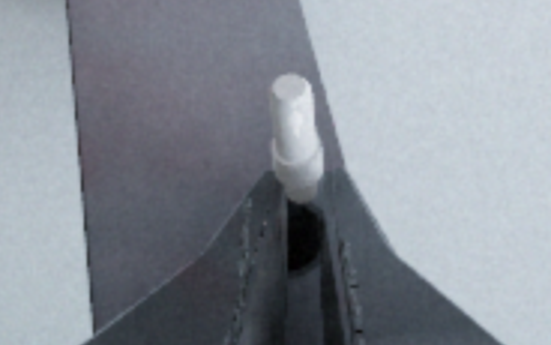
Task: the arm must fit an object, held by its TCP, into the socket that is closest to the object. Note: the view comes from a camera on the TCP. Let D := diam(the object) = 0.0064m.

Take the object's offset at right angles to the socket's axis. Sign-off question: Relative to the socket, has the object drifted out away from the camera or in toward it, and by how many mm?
In toward the camera, 2.7 mm

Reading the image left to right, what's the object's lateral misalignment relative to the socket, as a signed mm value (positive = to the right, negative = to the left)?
+3.2 mm

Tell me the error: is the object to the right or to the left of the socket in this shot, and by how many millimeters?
To the right, 3.2 millimeters

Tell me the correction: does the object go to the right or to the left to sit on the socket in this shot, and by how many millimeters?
To the left, 3.2 millimeters
